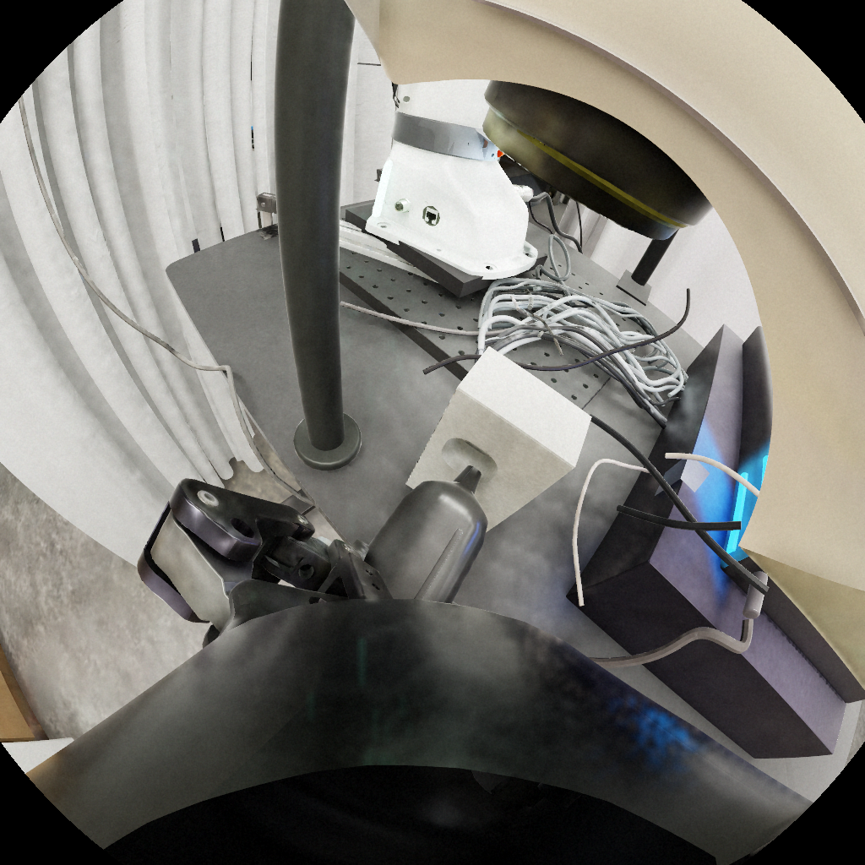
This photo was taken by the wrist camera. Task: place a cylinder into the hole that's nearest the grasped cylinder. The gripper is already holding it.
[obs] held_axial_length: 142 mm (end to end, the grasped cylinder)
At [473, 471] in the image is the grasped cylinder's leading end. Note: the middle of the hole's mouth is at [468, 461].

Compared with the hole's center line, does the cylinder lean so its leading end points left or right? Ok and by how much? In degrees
0°
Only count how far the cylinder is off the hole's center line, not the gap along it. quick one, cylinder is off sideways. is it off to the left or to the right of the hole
to the right
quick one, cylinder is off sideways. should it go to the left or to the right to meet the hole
to the left
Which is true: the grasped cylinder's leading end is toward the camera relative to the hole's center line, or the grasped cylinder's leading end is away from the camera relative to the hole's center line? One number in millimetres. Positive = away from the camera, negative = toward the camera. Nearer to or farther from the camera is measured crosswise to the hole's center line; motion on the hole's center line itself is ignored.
2.2
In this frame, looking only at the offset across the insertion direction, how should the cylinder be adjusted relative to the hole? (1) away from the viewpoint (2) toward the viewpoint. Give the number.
2
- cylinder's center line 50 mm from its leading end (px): [426, 546]
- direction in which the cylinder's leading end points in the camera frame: [0.50, -0.67, 0.55]
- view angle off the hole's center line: 56°
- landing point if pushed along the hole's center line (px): [475, 468]
